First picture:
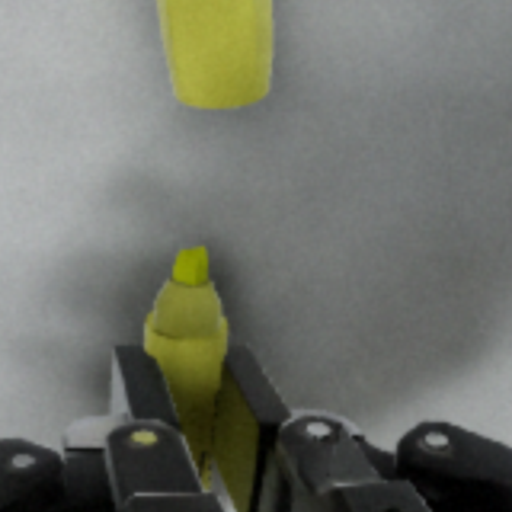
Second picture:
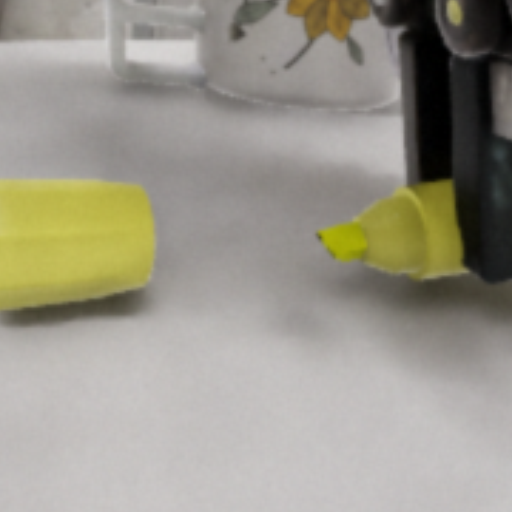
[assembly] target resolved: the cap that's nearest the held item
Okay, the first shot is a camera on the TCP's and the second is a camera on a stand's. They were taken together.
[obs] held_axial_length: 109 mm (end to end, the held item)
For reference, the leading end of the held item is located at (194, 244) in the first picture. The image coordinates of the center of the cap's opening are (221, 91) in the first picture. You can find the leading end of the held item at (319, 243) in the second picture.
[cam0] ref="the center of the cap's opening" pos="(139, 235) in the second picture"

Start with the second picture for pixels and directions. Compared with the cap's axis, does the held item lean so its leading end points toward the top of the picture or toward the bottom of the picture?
Down
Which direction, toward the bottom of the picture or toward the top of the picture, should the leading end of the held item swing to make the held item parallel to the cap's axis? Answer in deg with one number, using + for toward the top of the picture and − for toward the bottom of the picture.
4
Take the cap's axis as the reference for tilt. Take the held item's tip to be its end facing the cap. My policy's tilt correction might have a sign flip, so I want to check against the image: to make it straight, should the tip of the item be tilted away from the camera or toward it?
The tip should be tilted toward the camera.
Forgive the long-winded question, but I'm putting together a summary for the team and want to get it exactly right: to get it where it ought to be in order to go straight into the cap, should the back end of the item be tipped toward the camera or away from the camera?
Away
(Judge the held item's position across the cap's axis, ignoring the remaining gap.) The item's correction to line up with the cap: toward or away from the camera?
Away
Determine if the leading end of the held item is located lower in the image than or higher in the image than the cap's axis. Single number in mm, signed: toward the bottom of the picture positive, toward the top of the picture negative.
3
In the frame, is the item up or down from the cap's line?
It's down from the line in the frame.
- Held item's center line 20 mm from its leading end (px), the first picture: (187, 342)
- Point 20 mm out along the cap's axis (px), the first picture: (228, 197)
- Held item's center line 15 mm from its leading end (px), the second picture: (402, 230)
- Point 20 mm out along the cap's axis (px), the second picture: (253, 228)
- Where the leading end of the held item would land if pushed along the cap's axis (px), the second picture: (151, 255)
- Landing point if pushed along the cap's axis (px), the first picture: (182, 95)
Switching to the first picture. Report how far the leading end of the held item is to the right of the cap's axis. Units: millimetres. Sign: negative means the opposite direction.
-7
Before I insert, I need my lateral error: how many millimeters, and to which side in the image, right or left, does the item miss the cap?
7 mm, left
